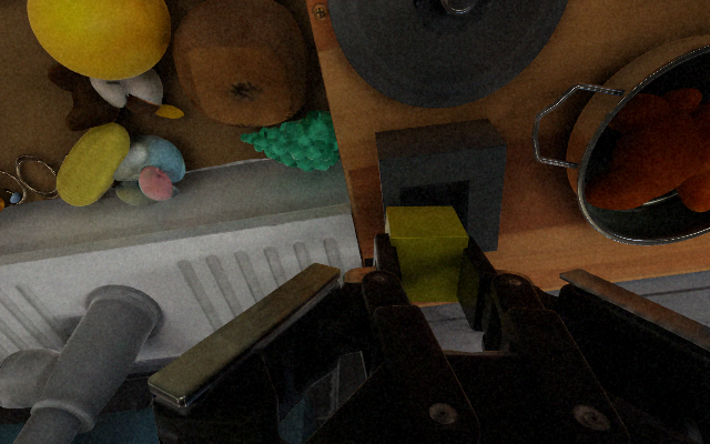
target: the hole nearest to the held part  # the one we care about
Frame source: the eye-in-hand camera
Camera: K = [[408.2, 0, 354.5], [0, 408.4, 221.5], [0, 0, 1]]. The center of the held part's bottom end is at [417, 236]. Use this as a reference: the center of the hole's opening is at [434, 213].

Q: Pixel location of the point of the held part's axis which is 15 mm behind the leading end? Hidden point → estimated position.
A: [422, 253]

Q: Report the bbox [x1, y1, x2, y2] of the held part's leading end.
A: [384, 205, 452, 264]

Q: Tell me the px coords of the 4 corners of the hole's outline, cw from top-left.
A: [399, 188], [469, 179], [467, 236], [403, 243]

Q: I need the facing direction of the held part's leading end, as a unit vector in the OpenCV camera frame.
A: [0.00, -0.45, 0.89]

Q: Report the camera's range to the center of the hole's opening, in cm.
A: 19.7 cm

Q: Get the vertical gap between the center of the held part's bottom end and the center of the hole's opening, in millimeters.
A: 14.3 mm

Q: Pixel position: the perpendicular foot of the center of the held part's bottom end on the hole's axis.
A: [440, 231]

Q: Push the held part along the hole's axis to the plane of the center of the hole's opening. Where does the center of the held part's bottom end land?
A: [413, 217]

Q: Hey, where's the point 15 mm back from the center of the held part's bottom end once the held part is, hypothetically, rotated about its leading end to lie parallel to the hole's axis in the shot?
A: [422, 258]

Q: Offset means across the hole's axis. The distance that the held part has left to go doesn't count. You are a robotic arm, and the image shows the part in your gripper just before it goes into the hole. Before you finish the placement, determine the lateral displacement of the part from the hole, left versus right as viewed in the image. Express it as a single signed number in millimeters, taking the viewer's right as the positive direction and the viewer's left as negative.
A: -10.3 mm

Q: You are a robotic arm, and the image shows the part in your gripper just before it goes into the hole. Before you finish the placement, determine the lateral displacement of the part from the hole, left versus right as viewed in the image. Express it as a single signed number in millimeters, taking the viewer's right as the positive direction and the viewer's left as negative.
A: -10.3 mm

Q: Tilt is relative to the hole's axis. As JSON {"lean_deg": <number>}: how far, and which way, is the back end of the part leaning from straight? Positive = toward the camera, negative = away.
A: {"lean_deg": 9}

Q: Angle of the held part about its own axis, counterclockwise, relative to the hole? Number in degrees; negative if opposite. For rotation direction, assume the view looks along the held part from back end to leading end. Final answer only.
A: -7

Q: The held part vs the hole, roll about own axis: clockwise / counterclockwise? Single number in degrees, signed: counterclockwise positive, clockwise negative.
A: -7
